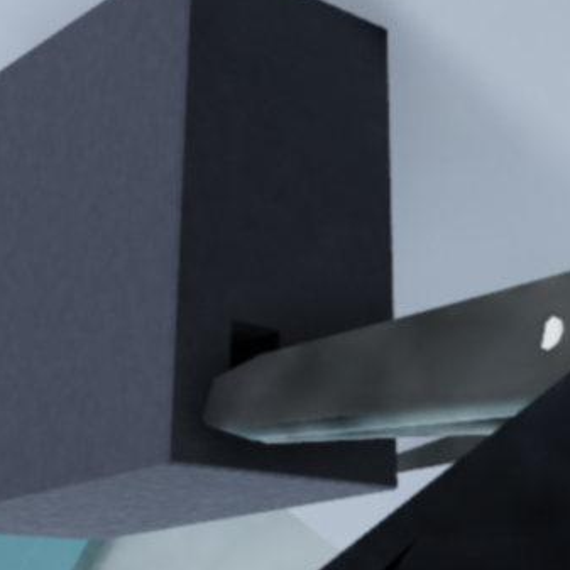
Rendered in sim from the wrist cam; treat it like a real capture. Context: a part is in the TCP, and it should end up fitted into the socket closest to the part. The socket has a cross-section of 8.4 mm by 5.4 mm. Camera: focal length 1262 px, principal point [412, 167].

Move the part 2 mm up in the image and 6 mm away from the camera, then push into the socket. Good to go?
Not yet. Tilt the part's rear end 3° up in the image and 8° away from the camera, pivoting on its leading end. Roll it 13° counterclockwise, as seen from its rear end. Then make that move, and guide it straight in.
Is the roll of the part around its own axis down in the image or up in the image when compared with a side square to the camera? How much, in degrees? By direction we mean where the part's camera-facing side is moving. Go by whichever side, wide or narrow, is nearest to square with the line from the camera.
up, 27°
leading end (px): [220, 406]
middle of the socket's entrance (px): [254, 372]
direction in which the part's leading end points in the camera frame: [-0.62, 0.22, 0.75]
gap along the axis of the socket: 2 mm
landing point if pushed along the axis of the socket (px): [208, 409]
